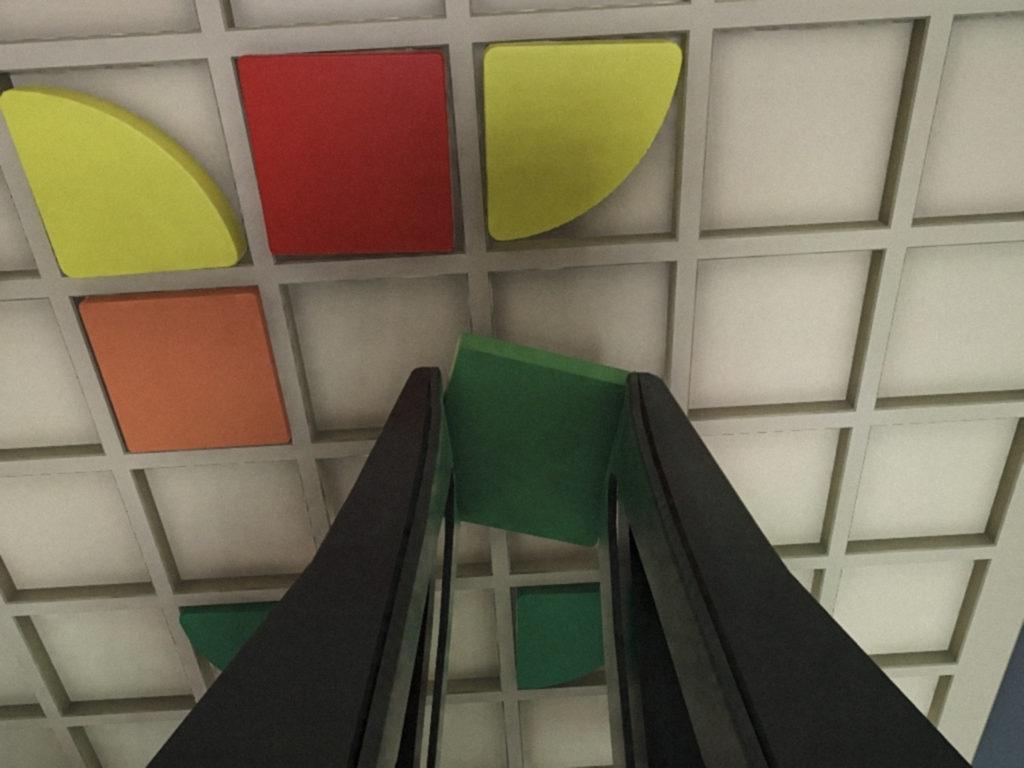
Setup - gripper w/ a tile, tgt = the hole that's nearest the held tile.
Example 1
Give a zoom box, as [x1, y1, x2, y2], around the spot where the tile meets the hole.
[220, 60, 810, 650]
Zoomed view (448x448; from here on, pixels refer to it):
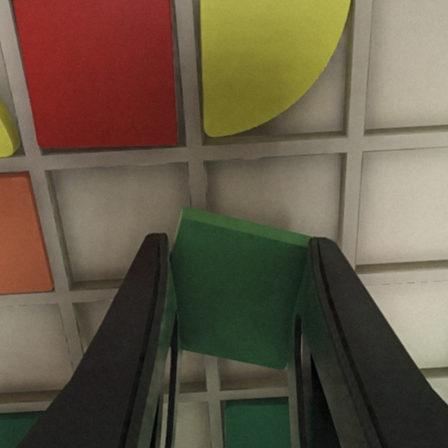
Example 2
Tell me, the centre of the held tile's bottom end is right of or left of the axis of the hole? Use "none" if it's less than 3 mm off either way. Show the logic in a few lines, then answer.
Leading end at (235, 284), hole at (275, 221)
Gap along the axis ≈ 16.3 mm
Pushed straight in, it lands at (231, 241)
Its miss has a component of 46.8 px left
Scale that way ≈ 5.04 px/mm
Offset = 46.8 / 5.04 = 9.3 mm
Answer: left
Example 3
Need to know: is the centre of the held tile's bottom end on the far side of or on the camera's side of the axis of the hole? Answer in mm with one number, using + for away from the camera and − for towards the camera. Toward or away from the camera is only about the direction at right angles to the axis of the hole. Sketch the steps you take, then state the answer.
Leading end at (235, 284), hole at (275, 221)
Gap along the axis ≈ 16.3 mm
Pushed straight in, it lands at (231, 241)
Its miss has a component of 12.4 px away from the camera
Scale that way ≈ 4.47 px/mm
Offset = 12.4 / 4.47 = 2.8 mm
Answer: 2.8
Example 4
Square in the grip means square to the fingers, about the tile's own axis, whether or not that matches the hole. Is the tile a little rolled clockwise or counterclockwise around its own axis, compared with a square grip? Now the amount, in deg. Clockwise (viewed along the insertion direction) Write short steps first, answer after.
Across its leading end, its midline runs from (165, 269) to (303, 300)
Square in the fingers, that would run from (164, 284) to (307, 285)
So it's rolled about 14° clockwise
Answer: 14° clockwise
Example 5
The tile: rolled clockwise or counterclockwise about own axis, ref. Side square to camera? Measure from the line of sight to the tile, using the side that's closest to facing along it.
clockwise
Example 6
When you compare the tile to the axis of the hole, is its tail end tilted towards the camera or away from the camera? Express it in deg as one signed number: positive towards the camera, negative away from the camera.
1
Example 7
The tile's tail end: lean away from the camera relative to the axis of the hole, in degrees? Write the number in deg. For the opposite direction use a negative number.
-1
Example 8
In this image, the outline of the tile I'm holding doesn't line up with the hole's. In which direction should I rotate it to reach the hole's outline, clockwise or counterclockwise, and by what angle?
Counterclockwise, 18°.
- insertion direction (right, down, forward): [-0.03, -0.48, 0.88]
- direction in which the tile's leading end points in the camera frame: [-0.02, -0.46, 0.89]
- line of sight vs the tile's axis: 32°
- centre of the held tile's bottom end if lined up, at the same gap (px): (286, 262)
